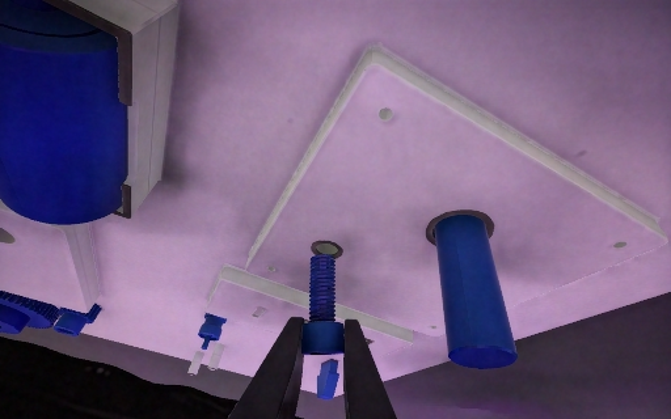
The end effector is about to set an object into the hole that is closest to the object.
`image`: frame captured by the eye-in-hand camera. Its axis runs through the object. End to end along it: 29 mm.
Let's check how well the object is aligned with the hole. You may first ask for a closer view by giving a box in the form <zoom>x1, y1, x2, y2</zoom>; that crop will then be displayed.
<zoom>230, 130, 490, 390</zoom>
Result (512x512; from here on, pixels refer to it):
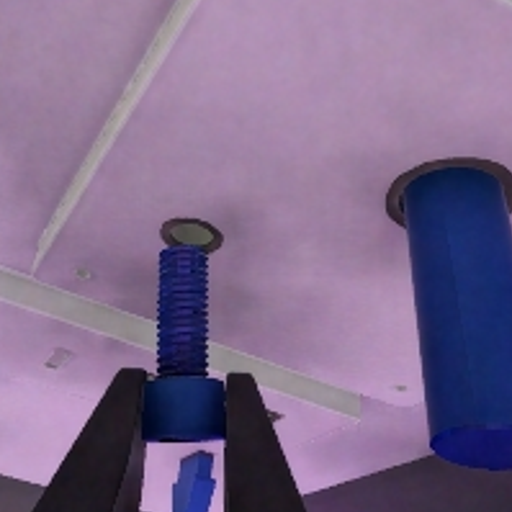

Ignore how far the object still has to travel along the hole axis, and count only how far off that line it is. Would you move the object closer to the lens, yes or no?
No

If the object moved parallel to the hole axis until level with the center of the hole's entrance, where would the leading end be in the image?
(194, 189)

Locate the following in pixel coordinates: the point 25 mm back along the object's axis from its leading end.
(185, 414)

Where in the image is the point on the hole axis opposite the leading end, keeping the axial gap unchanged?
(180, 298)

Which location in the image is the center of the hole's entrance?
(191, 236)

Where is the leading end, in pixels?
(183, 253)

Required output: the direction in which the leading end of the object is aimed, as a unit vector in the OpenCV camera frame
[-0.03, -0.89, 0.46]

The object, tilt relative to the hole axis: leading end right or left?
left

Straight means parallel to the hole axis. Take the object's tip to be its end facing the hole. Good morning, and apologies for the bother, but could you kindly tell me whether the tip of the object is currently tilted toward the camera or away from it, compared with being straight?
Toward

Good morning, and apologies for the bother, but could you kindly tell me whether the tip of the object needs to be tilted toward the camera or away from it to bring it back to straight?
Away

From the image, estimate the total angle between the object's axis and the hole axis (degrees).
17.1°
